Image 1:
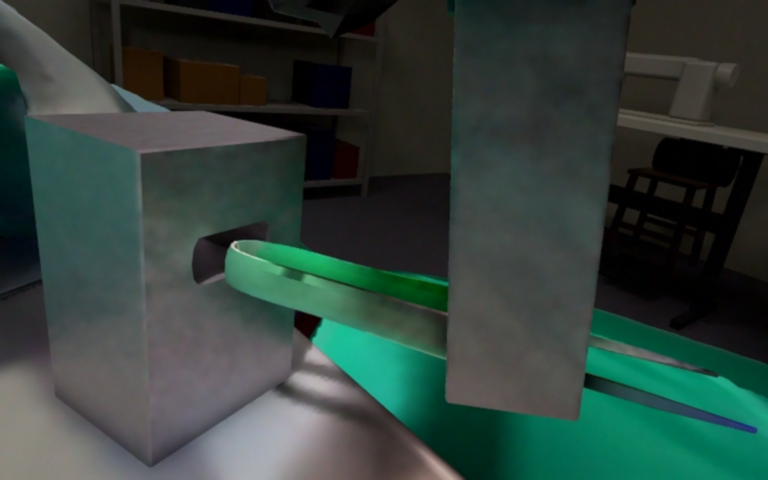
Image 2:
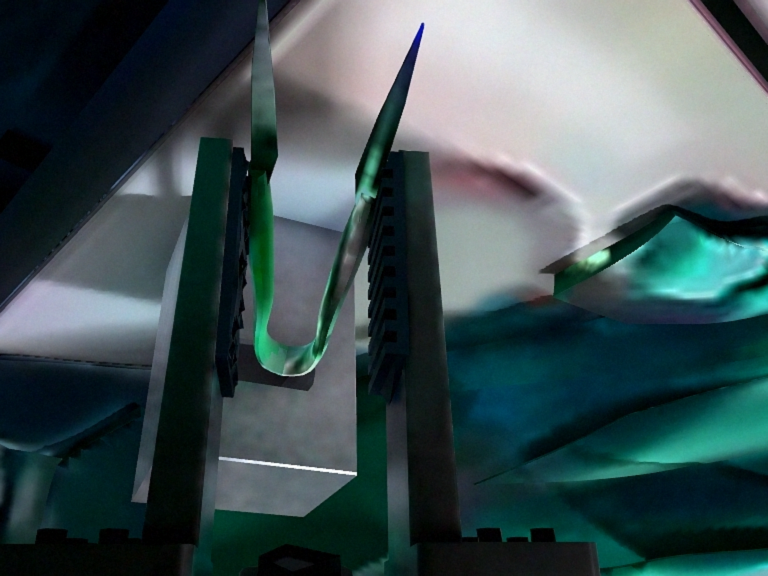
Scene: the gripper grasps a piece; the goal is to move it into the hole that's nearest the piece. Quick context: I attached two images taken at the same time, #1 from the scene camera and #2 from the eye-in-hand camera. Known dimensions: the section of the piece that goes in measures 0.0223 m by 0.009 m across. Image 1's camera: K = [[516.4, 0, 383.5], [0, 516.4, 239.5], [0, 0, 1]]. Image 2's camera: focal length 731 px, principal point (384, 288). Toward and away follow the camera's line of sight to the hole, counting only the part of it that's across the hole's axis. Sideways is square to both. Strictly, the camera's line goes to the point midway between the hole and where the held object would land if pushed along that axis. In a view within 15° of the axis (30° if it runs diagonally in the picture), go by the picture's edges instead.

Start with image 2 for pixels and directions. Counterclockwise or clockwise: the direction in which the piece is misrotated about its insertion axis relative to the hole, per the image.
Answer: clockwise

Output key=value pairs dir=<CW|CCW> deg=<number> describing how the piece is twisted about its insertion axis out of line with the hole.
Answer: dir=CW deg=7.7

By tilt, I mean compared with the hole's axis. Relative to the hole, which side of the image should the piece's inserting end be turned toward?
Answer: Left

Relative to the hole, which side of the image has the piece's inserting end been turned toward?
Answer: Right

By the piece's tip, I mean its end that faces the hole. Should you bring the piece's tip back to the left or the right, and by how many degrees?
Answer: The left, 13.2°

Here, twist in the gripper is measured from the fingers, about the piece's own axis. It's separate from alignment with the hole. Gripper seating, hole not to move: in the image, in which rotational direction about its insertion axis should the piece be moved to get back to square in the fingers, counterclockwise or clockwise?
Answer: Counterclockwise

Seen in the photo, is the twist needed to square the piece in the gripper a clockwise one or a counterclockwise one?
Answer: It's a counterclockwise twist.

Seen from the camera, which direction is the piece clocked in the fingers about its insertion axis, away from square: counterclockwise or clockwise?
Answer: clockwise

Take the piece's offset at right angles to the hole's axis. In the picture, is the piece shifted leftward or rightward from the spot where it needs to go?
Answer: It's shifted rightward.
